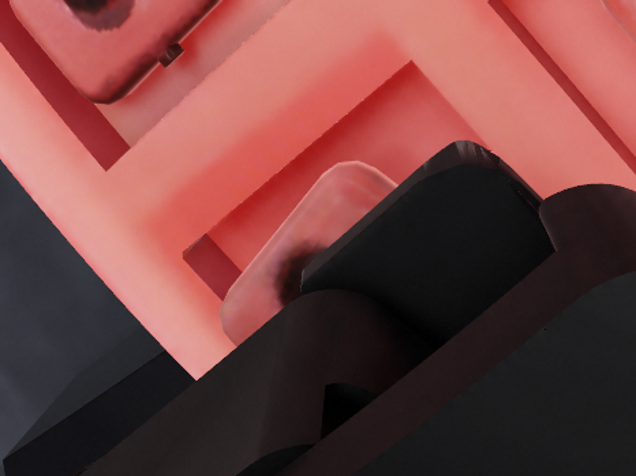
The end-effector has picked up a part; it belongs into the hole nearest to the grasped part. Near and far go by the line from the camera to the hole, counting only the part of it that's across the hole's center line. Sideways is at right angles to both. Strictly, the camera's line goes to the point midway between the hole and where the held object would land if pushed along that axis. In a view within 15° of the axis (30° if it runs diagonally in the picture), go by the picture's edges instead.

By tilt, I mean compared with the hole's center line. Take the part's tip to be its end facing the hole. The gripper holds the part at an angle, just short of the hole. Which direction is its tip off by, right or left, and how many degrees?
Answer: Left, 4 degrees
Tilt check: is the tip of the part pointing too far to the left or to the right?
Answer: left
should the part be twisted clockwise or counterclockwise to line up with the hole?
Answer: clockwise
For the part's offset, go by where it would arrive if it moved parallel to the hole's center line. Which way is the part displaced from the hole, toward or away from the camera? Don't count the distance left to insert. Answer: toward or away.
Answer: away
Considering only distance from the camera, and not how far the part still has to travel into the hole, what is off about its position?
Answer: It is too far from the camera
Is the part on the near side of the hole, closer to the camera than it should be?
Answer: No
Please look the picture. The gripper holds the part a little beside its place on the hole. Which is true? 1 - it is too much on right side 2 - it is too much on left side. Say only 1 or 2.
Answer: 2
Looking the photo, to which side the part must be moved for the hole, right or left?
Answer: Right
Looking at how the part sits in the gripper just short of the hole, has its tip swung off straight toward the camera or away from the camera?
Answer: Its tip has swung 5° away from the camera.
